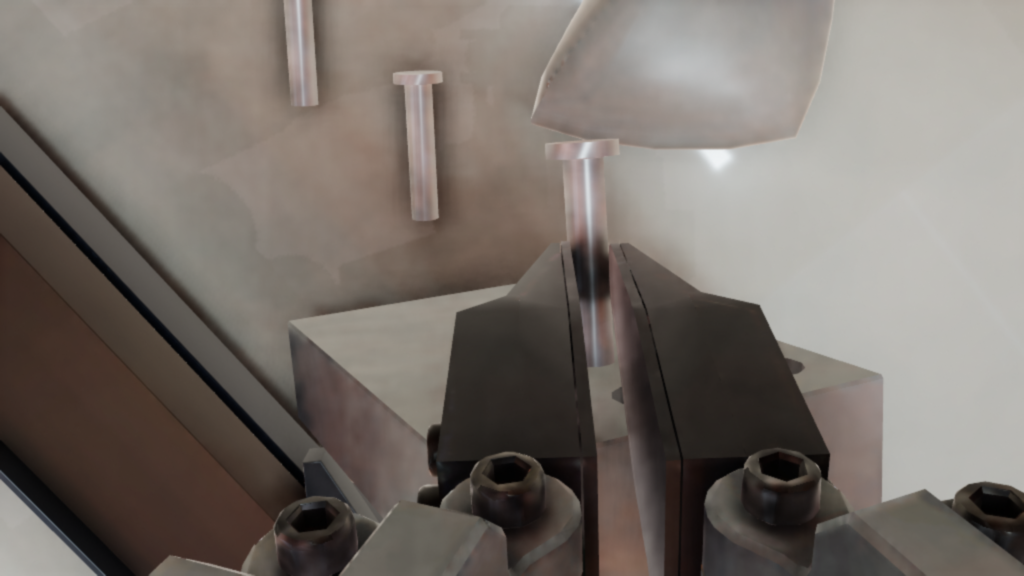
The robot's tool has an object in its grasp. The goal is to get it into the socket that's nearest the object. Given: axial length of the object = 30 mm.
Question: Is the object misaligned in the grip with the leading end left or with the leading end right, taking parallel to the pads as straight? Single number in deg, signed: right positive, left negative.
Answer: 1.8
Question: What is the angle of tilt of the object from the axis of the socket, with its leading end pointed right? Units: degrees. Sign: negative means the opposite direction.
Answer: 0.5
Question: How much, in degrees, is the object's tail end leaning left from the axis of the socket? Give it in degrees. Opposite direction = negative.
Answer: 0.5
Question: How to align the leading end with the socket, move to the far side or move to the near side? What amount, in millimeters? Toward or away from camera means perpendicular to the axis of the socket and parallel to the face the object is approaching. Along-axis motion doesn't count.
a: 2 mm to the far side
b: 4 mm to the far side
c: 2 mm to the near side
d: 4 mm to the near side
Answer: c
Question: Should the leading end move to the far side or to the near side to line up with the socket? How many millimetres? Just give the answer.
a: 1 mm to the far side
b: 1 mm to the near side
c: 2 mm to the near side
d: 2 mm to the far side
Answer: c
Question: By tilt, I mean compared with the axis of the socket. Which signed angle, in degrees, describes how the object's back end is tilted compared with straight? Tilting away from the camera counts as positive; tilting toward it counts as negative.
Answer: +2.7°
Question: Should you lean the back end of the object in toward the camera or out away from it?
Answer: toward
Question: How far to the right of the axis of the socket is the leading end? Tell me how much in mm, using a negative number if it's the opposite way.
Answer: -7
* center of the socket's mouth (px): (647, 394)
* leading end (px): (594, 362)
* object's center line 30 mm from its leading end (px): (581, 141)
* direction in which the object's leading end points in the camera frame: [0.07, 0.98, 0.17]
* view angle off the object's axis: 75.9 degrees
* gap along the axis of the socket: 4 mm
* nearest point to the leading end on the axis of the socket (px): (646, 364)
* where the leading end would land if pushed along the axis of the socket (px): (596, 391)
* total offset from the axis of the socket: 7 mm
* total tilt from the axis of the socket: 2.8 degrees
